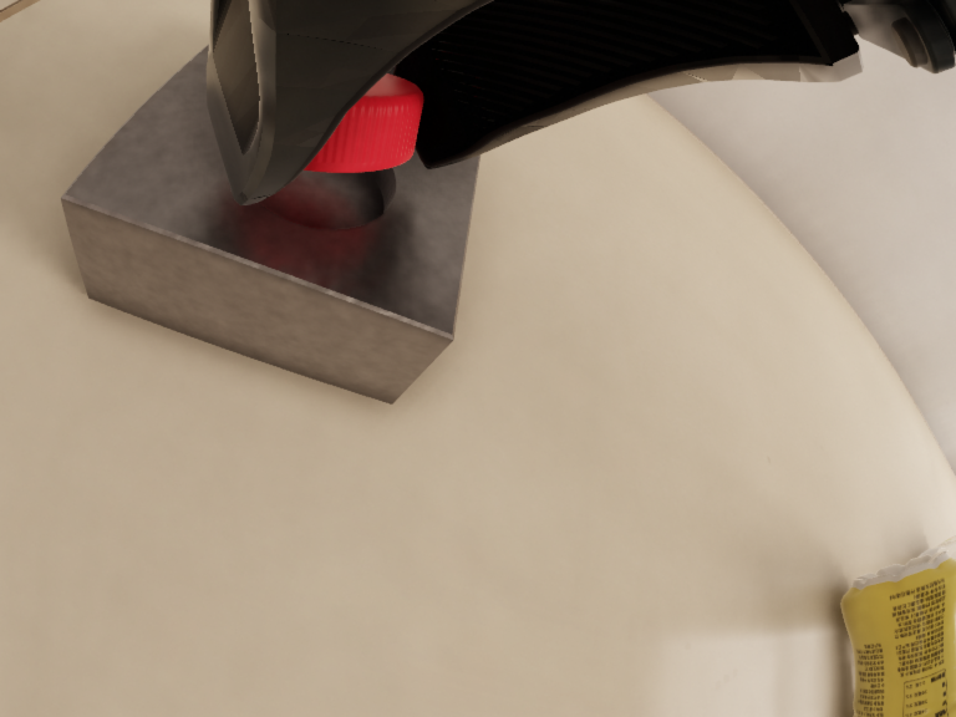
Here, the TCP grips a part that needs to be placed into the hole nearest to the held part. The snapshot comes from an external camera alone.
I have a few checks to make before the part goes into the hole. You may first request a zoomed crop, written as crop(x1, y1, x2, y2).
crop(130, 20, 420, 310)
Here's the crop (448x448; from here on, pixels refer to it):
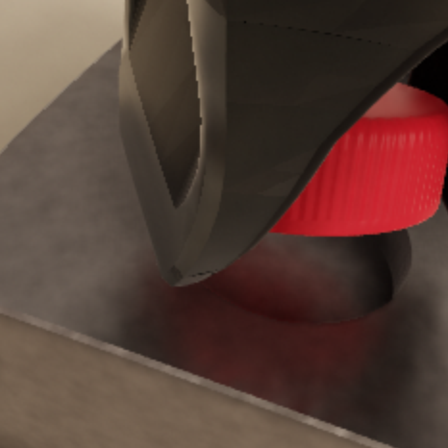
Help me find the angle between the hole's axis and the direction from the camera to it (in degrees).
49°
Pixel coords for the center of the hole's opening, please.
[294, 227]
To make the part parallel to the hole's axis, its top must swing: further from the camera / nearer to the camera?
Nearer
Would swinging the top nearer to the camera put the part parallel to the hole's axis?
Yes
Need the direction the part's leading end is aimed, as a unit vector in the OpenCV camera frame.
[-0.24, 0.72, 0.65]
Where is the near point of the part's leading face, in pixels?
[278, 234]
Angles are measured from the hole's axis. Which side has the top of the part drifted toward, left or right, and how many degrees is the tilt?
Left, 13°
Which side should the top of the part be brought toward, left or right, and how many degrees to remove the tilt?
Right, 13°
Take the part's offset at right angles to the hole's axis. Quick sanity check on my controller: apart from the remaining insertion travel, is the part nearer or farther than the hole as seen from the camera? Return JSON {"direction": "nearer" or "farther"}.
{"direction": "nearer"}
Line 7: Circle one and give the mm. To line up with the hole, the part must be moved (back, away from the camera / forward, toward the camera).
Back, away from the camera, 1.6 mm
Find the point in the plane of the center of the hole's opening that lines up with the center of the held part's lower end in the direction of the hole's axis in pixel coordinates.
[290, 235]
